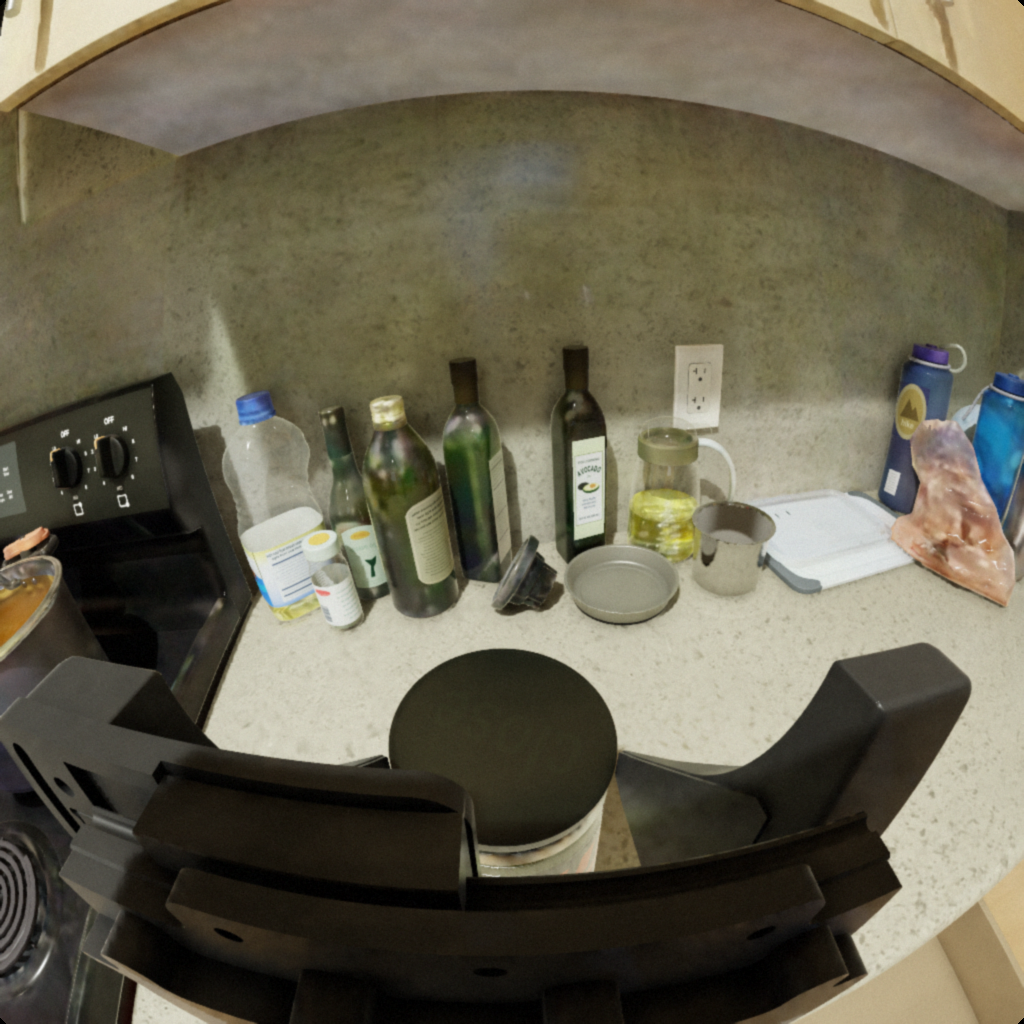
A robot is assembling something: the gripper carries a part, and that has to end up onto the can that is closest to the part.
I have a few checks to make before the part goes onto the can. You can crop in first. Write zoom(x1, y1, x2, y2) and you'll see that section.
zoom(330, 520, 730, 920)
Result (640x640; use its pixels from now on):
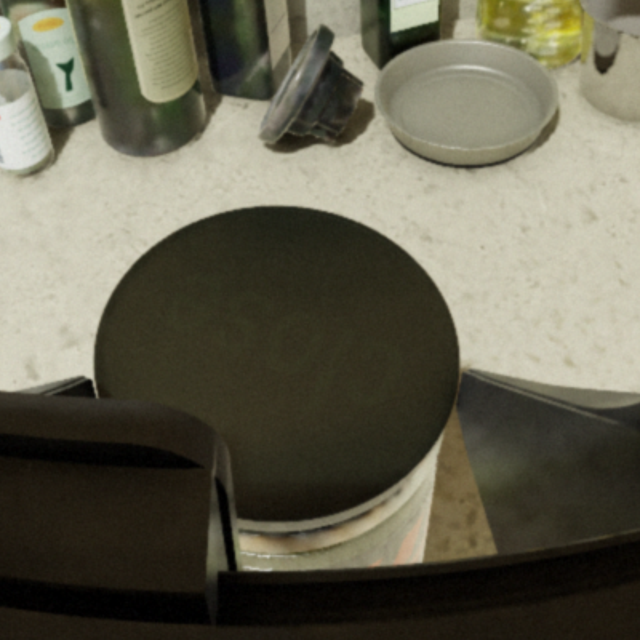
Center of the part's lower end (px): [276, 364]
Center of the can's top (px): [278, 389]
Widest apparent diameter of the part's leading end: 355 px
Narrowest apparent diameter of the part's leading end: 305 px
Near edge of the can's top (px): [305, 536]
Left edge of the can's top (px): [115, 409]
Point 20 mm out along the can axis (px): [270, 338]
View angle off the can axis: 32.7°
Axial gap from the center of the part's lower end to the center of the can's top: 8.1 mm
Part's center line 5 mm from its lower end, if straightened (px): [274, 351]
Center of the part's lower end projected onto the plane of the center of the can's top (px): [280, 383]
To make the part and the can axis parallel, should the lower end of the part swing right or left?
Right
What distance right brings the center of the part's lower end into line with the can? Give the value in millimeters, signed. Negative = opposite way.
-0.5
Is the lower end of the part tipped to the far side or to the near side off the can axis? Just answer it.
Far side
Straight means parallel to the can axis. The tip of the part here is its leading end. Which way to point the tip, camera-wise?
Toward the camera.
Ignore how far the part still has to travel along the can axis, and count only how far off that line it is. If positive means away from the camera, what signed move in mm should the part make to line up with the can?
-1.5 mm
